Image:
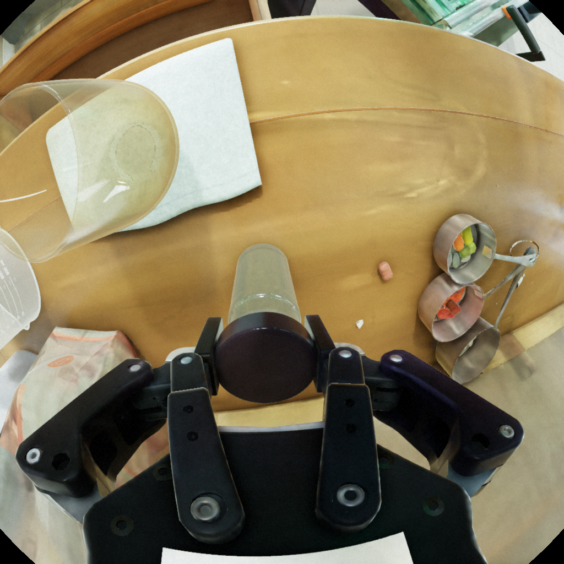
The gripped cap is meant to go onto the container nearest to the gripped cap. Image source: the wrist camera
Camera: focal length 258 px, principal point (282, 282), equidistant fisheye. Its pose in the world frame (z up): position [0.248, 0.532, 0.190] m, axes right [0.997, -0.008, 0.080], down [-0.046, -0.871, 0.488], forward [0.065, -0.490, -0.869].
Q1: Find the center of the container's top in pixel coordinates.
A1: (265, 338)
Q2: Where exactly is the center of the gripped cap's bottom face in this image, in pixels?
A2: (264, 353)
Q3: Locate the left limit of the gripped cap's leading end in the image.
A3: (216, 354)
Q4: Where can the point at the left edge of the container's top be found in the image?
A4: (228, 339)
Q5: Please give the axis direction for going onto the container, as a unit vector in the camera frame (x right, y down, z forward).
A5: [-0.08, -0.49, 0.87]
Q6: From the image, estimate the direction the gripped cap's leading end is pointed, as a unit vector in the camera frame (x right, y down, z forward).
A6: [-0.08, -0.41, 0.91]
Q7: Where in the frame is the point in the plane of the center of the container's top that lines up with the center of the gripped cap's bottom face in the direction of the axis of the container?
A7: (263, 326)
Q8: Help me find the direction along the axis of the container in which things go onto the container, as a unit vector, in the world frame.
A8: [0.00, 0.00, -1.00]
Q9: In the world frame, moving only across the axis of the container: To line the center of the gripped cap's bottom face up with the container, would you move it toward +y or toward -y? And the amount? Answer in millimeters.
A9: 8.0 mm -y
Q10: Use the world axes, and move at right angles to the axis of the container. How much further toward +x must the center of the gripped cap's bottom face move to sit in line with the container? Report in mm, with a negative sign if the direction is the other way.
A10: 0.3
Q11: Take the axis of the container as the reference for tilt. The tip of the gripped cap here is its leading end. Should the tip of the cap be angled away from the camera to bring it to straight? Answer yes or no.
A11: no
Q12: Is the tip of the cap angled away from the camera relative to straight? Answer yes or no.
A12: yes
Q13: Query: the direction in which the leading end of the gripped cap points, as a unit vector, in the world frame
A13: [0.00, -0.09, -1.00]
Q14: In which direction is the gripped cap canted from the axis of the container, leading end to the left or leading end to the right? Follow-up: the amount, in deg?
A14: 0.0°
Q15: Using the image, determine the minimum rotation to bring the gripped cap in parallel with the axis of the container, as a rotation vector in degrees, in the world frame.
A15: [5, 0, 0]
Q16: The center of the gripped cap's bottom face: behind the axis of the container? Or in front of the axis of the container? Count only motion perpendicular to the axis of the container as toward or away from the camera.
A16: In front
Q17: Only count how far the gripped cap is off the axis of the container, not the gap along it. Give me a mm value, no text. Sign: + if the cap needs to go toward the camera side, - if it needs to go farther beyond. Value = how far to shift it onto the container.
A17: -8.0
